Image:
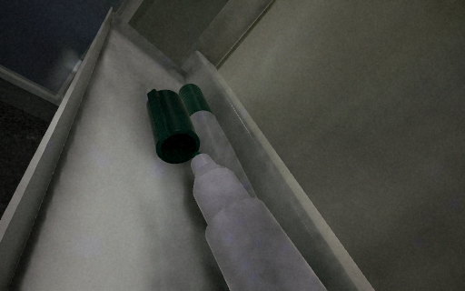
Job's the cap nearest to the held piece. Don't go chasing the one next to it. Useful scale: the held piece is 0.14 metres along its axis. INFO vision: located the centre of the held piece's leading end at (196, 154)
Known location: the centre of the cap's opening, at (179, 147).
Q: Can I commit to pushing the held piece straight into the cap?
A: Not yet. Swing the held piece's rear end 6.0° to the left, pivoting on its leading end. Move the held piece 5.0 mm to the left and 5.9 mm away from the viewer. Then push it straight in.
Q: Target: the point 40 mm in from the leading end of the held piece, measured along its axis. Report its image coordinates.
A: (255, 254)
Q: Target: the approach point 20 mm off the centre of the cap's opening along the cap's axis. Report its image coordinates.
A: (191, 184)
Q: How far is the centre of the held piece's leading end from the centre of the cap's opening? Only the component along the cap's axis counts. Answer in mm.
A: 13.0 mm
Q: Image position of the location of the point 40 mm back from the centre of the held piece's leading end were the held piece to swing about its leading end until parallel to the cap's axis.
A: (239, 263)
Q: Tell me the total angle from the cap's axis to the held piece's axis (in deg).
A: 6.1°
